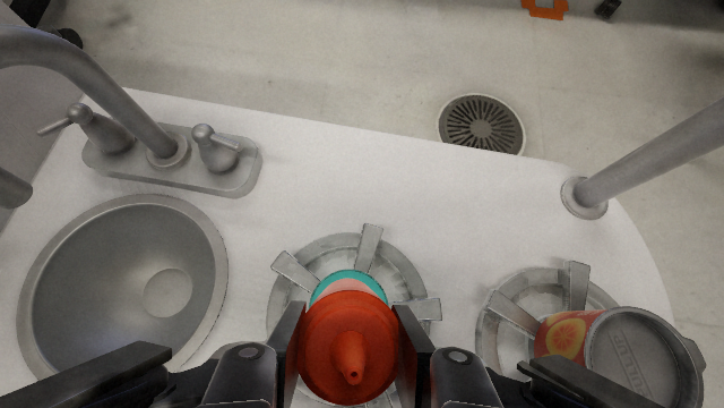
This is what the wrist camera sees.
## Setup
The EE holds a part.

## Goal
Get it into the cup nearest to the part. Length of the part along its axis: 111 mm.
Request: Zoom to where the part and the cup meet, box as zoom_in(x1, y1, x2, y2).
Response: zoom_in(240, 208, 440, 408)
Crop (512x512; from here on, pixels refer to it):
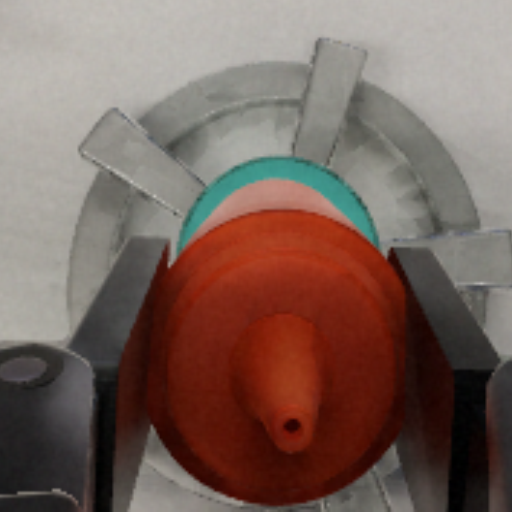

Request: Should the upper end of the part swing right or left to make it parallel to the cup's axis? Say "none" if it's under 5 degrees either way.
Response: none

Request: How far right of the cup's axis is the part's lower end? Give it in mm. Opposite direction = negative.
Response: -0.7

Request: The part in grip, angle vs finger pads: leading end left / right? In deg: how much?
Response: 1 degree right

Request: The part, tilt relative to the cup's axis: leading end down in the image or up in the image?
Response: Up

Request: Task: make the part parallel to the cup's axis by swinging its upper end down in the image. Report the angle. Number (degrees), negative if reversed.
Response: -10
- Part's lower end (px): (275, 257)
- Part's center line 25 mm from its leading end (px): (276, 275)
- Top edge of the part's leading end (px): (277, 178)
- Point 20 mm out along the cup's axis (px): (278, 256)

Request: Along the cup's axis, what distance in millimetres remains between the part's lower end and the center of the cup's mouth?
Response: Hard to tell from nearly end-on: about 0 to 9 mm. A look from the side would settle it.
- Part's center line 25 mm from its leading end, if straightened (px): (274, 253)
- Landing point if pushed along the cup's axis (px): (275, 257)
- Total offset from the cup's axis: 0.8 mm
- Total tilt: 10 degrees
